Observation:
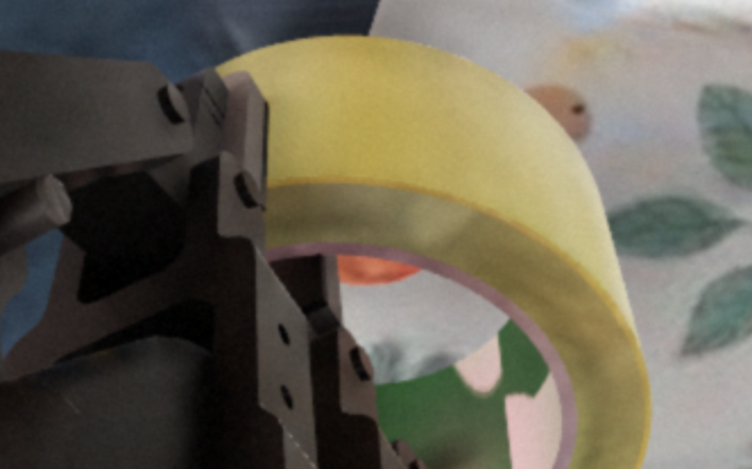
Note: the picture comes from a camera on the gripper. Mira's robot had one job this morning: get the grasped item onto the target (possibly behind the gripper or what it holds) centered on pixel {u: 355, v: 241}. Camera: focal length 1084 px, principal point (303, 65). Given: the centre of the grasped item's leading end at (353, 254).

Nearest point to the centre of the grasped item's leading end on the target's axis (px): (353, 253)
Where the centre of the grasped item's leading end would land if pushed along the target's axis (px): (356, 241)
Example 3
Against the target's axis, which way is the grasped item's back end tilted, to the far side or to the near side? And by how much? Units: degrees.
Far side, 1 deg
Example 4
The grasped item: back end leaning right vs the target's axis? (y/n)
Yes
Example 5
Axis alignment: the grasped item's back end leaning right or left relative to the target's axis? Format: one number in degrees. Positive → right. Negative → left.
+4
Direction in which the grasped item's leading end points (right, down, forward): [0.08, -0.48, 0.88]
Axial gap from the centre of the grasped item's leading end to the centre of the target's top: 4 mm
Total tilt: 4 deg
